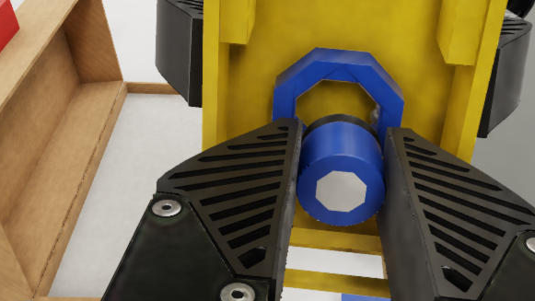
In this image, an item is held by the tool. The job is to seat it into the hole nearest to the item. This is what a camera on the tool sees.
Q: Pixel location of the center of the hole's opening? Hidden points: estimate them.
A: [335, 119]
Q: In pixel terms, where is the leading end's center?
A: [339, 143]
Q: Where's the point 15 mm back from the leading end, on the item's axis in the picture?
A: [340, 179]
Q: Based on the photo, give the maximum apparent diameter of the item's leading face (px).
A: 76 px
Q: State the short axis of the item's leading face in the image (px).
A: 63 px
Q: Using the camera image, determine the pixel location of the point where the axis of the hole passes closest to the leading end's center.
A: [335, 128]
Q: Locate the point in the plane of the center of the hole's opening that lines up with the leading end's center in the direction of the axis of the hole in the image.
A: [339, 133]
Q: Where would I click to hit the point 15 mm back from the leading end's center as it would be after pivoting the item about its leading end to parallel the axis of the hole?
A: [340, 179]
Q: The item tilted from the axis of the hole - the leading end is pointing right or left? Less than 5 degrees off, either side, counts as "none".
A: none
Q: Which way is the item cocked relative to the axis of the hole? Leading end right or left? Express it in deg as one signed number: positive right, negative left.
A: 0
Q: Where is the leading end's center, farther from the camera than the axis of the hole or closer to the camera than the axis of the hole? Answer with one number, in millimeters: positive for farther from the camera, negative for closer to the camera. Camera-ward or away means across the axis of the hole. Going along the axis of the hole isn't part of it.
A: 4.7
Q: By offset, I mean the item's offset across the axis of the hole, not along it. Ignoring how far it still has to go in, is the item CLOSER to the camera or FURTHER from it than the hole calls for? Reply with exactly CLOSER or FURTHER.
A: FURTHER
